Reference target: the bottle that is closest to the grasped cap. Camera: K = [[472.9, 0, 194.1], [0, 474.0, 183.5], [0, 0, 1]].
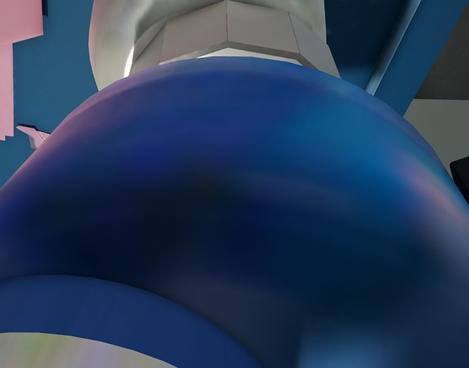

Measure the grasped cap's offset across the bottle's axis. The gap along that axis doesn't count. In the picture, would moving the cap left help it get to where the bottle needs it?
No

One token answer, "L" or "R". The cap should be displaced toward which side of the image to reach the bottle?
R

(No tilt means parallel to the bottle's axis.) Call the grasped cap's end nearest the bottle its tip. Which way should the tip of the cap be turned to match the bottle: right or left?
Left

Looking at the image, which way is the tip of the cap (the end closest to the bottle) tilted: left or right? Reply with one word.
right

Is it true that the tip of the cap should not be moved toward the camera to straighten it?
No

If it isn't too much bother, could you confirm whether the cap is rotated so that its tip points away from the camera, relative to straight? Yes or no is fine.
Yes

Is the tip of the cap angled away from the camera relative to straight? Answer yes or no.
yes

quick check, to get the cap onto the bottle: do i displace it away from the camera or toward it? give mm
away from the camera, 13.3 mm
